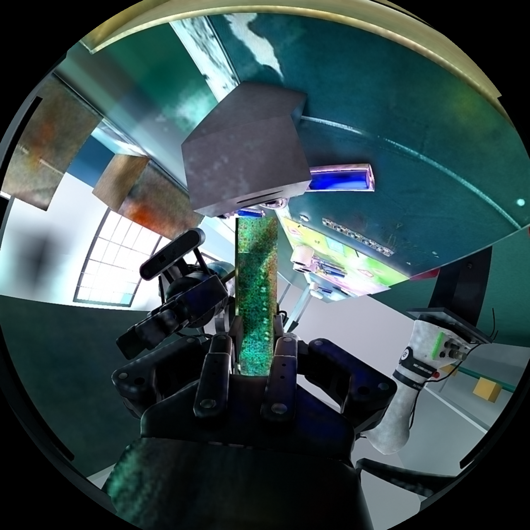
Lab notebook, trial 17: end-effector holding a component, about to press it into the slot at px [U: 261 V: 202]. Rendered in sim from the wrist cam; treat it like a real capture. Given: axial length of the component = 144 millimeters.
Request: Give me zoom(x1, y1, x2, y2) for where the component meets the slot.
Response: zoom(140, 170, 360, 390)
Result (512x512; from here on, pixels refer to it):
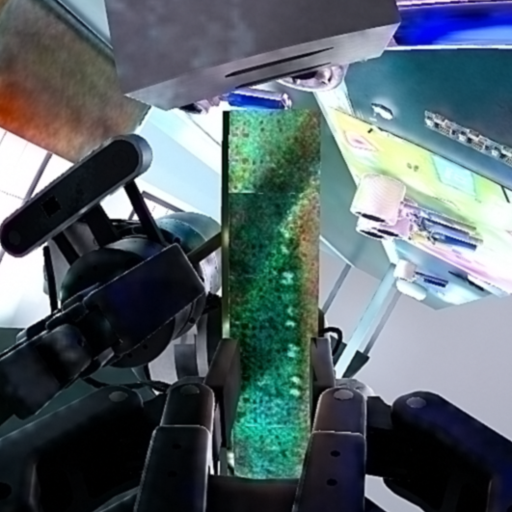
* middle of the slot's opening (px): (282, 75)
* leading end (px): (271, 110)
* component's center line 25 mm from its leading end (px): (270, 183)
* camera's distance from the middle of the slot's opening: 16.6 cm
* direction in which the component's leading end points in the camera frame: [0.01, -1.00, -0.05]
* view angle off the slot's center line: 78°
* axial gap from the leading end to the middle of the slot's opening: 11 mm
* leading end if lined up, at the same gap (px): (290, 106)
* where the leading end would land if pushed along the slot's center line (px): (263, 78)
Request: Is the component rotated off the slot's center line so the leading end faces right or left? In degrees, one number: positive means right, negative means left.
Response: 14
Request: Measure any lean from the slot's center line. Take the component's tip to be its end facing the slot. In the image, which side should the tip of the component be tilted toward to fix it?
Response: Left
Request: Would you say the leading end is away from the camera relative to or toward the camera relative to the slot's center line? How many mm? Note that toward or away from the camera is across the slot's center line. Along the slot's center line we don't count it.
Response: 3 mm toward
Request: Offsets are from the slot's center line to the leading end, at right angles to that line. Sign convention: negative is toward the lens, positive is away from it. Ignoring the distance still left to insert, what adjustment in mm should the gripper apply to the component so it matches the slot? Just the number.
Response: 3
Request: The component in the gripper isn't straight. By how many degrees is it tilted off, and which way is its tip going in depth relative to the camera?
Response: 3°, tip away from the camera
